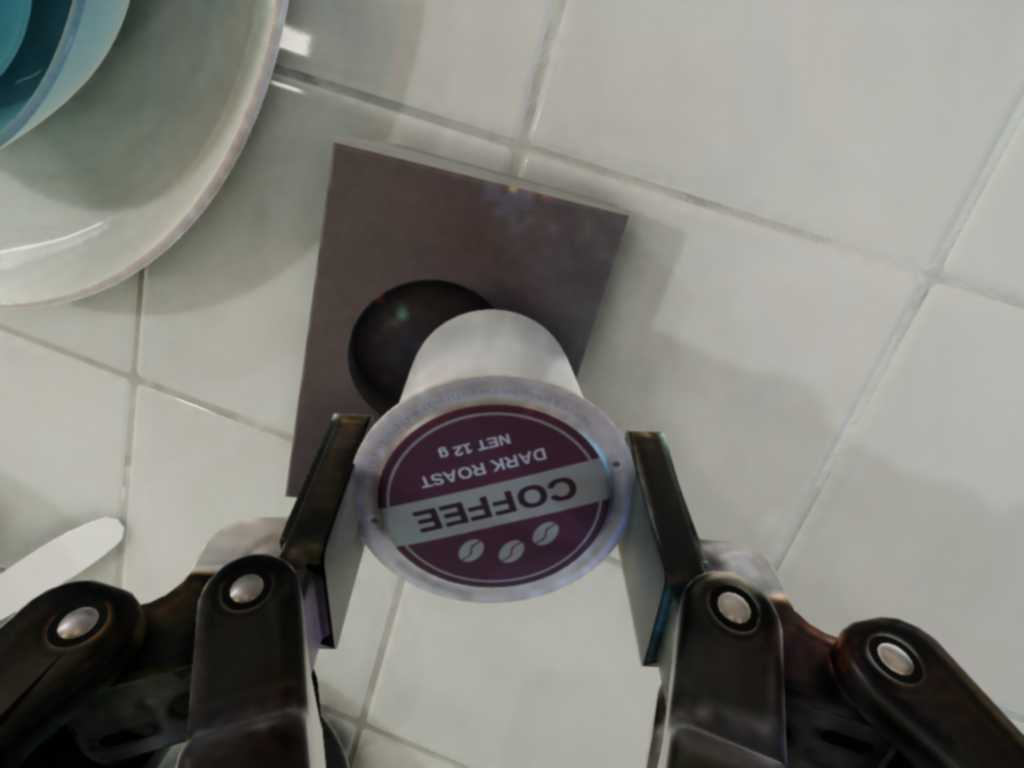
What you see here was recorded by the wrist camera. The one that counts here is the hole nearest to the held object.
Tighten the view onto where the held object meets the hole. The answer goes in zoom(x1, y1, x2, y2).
zoom(300, 190, 770, 660)
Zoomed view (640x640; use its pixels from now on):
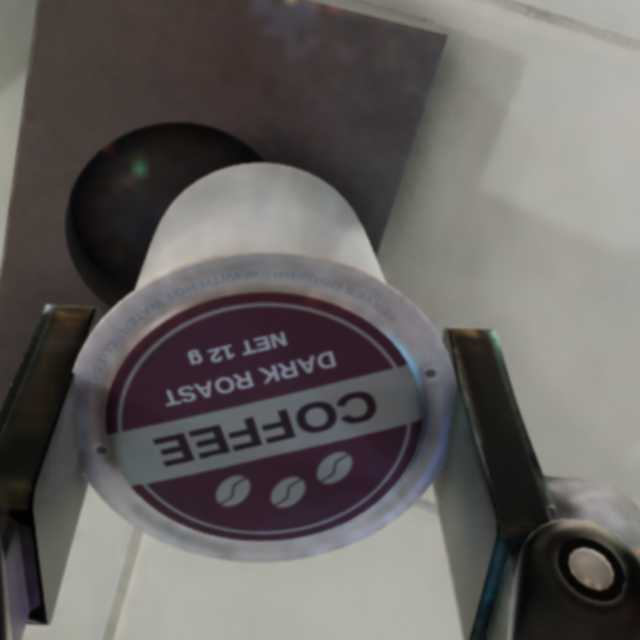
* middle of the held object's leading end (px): [260, 258]
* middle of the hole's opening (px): [178, 229]
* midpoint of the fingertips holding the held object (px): [266, 359]
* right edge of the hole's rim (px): [286, 209]
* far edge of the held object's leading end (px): [275, 345]
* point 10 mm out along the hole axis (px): [180, 252]
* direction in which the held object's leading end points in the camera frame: [-0.04, -0.48, 0.87]
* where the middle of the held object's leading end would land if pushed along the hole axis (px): [254, 238]
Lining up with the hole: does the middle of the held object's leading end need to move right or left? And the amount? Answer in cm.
1.3 cm left
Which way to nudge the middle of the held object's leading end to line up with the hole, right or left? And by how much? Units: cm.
1.3 cm left
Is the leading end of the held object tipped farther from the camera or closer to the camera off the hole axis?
closer
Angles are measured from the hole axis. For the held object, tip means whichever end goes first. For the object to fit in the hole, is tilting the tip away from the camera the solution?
Yes
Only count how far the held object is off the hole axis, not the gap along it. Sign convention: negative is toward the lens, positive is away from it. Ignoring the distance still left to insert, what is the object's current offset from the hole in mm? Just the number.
5
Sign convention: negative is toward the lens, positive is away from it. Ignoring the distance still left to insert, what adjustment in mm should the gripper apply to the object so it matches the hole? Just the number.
-5
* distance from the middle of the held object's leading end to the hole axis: 1.4 cm
